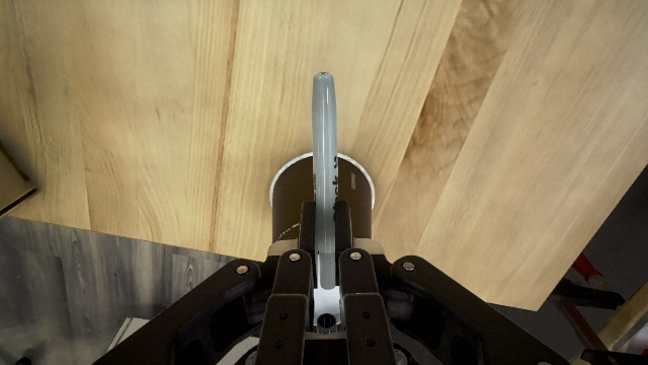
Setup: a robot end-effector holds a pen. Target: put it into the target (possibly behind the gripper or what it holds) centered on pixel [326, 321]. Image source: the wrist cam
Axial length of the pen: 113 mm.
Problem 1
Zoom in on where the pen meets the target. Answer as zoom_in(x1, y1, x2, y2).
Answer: zoom_in(270, 205, 430, 365)
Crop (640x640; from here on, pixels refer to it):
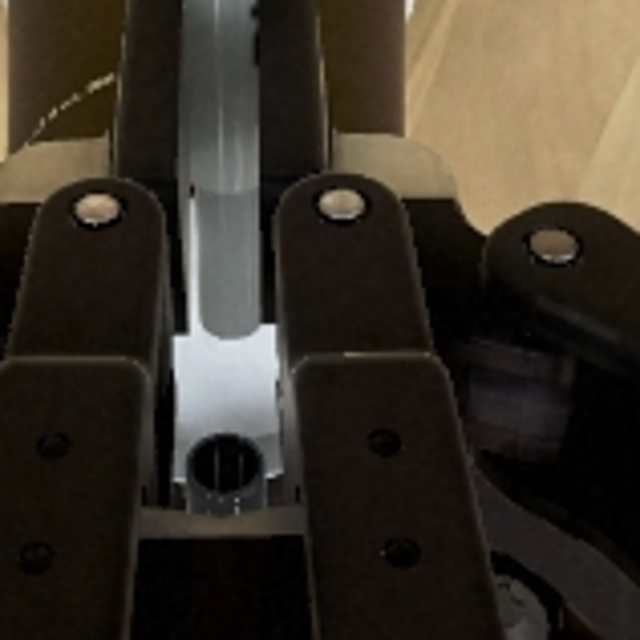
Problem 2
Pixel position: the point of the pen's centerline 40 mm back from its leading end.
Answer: (226, 78)
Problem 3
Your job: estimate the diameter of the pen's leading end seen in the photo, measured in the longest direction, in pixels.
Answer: 65 px
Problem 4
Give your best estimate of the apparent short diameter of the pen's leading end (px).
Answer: 48 px
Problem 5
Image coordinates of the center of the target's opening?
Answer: (224, 464)
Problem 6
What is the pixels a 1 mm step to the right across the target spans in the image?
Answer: 6.6
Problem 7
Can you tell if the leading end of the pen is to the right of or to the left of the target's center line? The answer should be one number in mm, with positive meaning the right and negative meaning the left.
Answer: 1.8
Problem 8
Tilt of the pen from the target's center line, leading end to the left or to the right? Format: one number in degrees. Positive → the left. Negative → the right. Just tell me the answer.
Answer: 1
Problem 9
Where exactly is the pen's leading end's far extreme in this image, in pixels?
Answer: (230, 291)
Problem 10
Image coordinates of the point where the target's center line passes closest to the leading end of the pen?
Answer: (217, 293)
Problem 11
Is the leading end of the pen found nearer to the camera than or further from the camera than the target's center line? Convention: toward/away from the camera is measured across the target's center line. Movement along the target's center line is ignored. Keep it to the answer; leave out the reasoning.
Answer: Nearer
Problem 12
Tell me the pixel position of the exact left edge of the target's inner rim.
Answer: (190, 465)
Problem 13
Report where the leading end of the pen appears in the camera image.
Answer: (231, 315)
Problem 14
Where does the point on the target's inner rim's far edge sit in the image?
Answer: (223, 436)
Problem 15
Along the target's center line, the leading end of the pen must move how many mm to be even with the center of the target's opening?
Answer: 35.2 mm
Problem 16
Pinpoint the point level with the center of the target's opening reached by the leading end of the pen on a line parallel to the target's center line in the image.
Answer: (238, 487)
